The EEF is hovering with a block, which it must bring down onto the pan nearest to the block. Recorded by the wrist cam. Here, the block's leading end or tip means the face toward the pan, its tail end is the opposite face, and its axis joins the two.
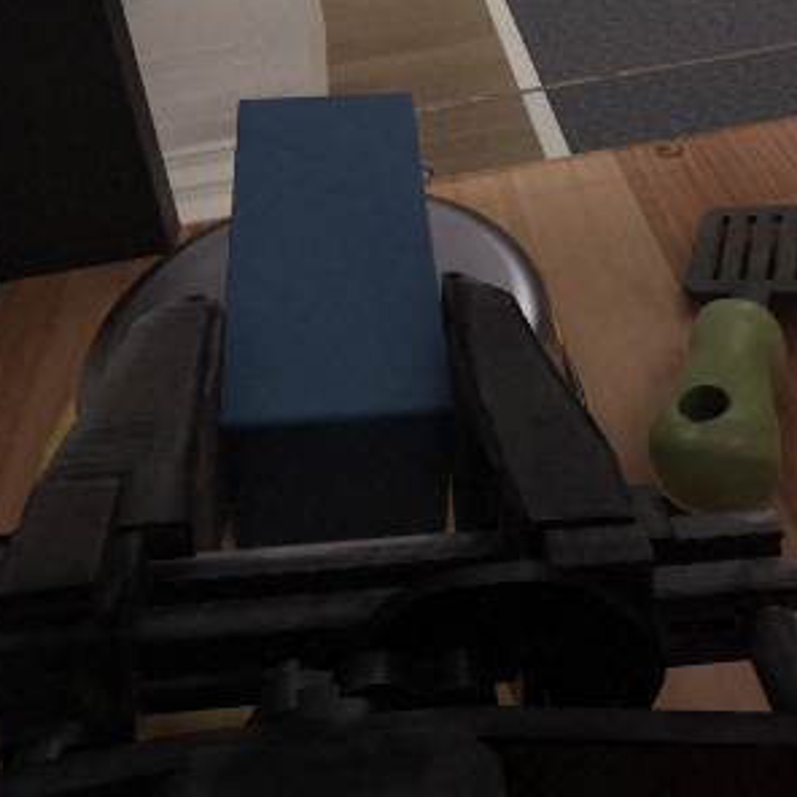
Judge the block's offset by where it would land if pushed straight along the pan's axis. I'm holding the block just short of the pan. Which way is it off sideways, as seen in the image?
Right.
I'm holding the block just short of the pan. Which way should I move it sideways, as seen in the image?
Left.
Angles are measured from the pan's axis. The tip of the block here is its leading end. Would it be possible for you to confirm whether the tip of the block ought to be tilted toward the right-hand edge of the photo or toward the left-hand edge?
It ought to be tilted toward the right-hand edge.
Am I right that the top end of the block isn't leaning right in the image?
No
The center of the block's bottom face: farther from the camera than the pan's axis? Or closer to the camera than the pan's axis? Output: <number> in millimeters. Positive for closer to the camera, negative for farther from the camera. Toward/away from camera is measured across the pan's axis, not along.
26
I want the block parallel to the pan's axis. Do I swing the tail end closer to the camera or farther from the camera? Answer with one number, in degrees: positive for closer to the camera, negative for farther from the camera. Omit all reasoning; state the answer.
-14
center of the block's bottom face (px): [334, 354]
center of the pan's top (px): [310, 313]
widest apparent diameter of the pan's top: 464 px
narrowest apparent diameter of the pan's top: 302 px
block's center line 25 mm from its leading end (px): [331, 251]
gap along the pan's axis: 12 mm
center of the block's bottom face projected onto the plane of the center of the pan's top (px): [346, 410]
